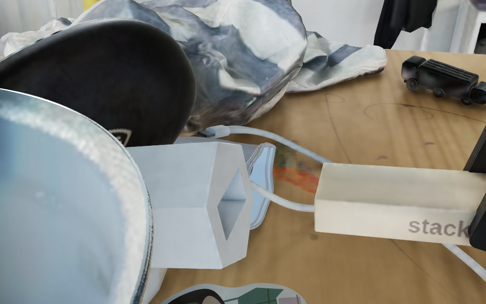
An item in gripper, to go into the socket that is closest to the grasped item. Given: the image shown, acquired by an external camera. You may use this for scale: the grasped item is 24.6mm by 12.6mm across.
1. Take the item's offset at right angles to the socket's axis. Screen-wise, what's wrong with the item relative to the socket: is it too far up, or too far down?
It's too far up on the screen.
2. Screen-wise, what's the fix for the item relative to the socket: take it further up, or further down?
Take it further down on the screen.
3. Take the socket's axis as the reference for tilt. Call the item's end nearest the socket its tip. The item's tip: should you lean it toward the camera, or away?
away
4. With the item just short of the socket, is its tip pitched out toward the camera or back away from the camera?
Out toward the camera
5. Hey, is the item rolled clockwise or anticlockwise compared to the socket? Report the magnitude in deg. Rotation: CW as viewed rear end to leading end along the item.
0.4° clockwise
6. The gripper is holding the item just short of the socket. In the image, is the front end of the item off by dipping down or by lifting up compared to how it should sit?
up
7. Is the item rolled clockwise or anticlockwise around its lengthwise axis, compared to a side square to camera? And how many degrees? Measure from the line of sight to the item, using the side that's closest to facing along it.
33.0° anticlockwise
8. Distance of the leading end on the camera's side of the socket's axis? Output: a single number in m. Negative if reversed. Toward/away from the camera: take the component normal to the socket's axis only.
-0.001
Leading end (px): (319, 195)
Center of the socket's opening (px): (232, 202)
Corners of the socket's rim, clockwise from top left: (238, 166), (246, 199), (226, 241), (217, 206)
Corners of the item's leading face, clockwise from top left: (323, 161), (323, 192), (314, 232), (313, 199)
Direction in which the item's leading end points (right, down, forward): [-0.97, -0.05, 0.25]
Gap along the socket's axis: 0.031 m
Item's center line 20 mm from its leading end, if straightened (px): (379, 193)
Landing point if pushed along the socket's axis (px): (233, 197)
